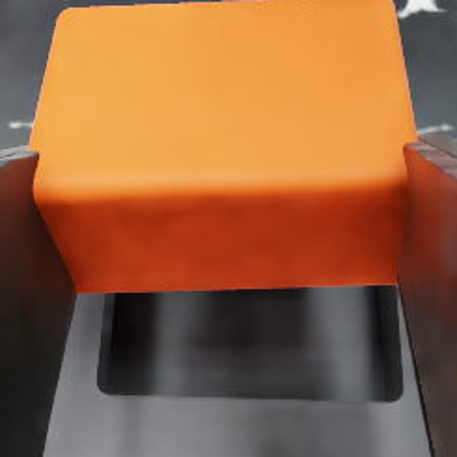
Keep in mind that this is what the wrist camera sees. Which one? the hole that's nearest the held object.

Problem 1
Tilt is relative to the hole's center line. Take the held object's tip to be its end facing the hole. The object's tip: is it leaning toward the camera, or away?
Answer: toward
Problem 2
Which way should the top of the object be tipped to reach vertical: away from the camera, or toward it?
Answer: toward
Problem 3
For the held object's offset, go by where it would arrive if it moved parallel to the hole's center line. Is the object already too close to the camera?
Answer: No
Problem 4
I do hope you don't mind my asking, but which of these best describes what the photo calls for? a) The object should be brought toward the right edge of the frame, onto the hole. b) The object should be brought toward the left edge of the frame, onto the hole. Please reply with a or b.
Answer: a
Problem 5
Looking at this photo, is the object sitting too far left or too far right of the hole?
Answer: It's sitting too far left.
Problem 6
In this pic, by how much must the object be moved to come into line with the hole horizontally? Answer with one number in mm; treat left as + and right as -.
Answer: -4.3 mm
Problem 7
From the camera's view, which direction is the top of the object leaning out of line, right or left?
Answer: Left
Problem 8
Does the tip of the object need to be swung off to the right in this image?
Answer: No.
